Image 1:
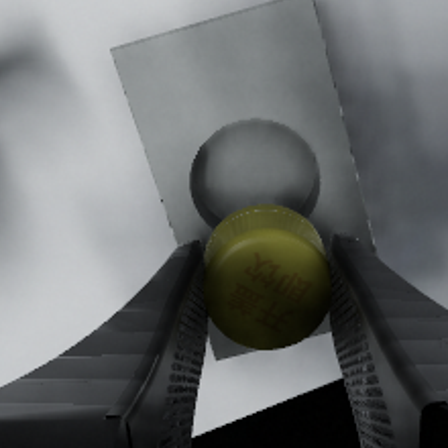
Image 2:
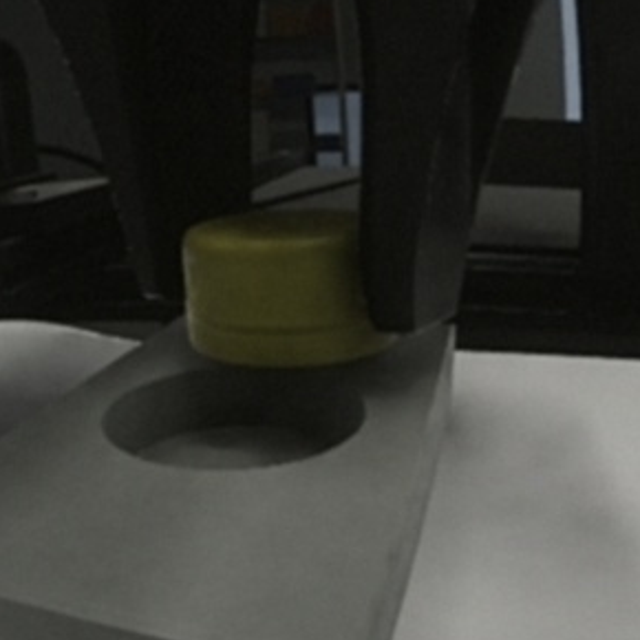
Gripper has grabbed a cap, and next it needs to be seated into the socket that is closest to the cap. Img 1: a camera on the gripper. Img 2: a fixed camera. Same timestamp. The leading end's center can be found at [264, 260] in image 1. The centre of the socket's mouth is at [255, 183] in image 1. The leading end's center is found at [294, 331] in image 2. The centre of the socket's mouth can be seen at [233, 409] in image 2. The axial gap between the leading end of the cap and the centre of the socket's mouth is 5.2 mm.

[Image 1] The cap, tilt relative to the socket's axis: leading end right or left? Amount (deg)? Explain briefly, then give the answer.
Leading end at [264, 260]
10 mm back along its center line: [266, 279]
If it were straight, that would be at [266, 280]
The difference has a component of 0.6 px right
At about 4.18 px/mm, that's 0.6 / 4.18 = 0.1 mm
Its rear end leans asin(0.1 / 10) = 1° that way, so its leading end points left
So: 1 degree left

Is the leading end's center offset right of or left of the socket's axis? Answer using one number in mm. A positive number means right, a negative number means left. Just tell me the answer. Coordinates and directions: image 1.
+0.8

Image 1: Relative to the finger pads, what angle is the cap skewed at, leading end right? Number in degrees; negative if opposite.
-1

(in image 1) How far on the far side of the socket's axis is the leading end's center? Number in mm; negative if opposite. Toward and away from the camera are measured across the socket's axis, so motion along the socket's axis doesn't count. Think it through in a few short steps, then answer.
Image 1: leading end at [264, 260], socket at [255, 183]
Image 2: leading end at [294, 331], socket at [233, 409]
Let g be the gap along the axis, d the offset away from image 1's camera, and s the offset to the right in image 1
s ≈ 0.8 mm
In image 1 it looks 20.1 mm out along the axis: 0.33 g + 0.94 d - 0.01 s = 20.1
In image 2 it looks 11.2 mm out along the axis: 0.92 g + 0.32 d + 0.2 s = 11.2
Solving: g = 5.2 mm, d = 19.6 mm
So: +19.6

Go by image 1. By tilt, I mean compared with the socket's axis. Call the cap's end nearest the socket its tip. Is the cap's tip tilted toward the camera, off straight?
No.
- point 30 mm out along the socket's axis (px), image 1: [258, 232]
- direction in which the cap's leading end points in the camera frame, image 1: [-0.01, -0.18, 0.98]
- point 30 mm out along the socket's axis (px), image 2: [218, 175]
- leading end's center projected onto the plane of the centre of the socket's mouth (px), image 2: [295, 364]
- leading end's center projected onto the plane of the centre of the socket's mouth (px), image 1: [263, 251]
